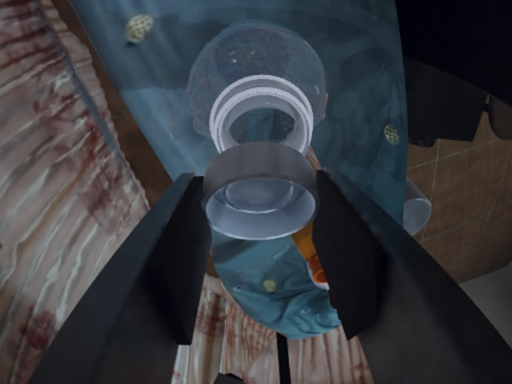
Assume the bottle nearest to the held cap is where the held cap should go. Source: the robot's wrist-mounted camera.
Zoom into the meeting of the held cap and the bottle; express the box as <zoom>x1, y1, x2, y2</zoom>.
<zoom>150, 20, 390, 260</zoom>
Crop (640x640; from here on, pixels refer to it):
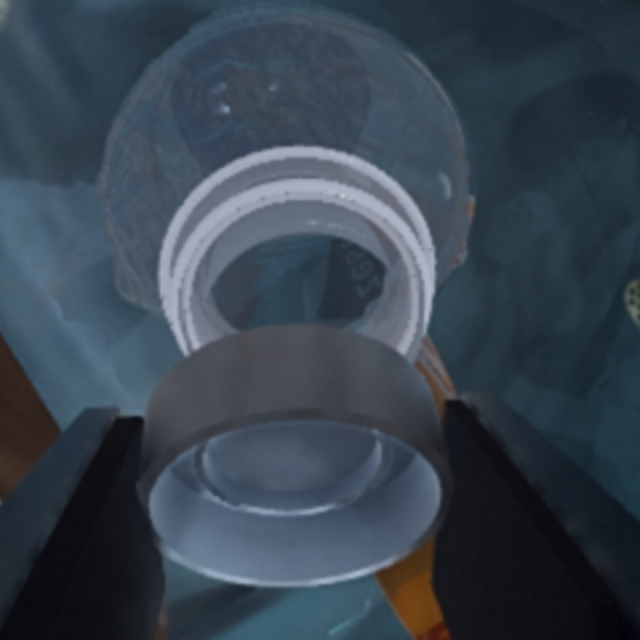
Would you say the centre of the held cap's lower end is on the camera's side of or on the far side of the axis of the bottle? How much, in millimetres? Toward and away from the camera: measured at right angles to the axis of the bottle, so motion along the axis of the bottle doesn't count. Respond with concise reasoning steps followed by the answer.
Leading end at [290, 428], bottle at [305, 331]
Gap along the axis ≈ 10.0 mm
Pushed straight on, it lands at [287, 382]
Its miss has a component of 49.6 px away from the camera
Scale that way ≈ 6.82 px/mm
Offset = 49.6 / 6.82 = 7.3 mm
Answer: 7.3 mm to the far side
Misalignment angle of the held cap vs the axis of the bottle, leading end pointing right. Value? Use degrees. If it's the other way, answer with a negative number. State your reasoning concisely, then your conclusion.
Leading end at [290, 428]
10 mm back along its center line: [294, 499]
If it were straight, that would be at [294, 484]
The difference has a component of 1.9 px left
At about 9.35 px/mm, that's 1.9 / 9.35 = 0.2 mm
Its tail end leans asin(0.2 / 10) = 1° that way, so its leading end points right
Answer: 1
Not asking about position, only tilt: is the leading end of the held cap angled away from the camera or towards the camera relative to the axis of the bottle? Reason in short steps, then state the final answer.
If it were straight, the held cap would be seen about 36° from end-on
It's seen about 50° from end-on
Its tail end leans 50 - 36 = 14° away from the camera, so its leading end points towards the camera
Answer: Towards
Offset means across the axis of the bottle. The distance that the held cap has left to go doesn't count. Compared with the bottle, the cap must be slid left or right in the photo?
Right
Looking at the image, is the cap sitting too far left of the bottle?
Yes
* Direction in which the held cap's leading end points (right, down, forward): [-0.04, -0.79, 0.61]
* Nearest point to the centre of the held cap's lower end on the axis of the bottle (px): [311, 373]
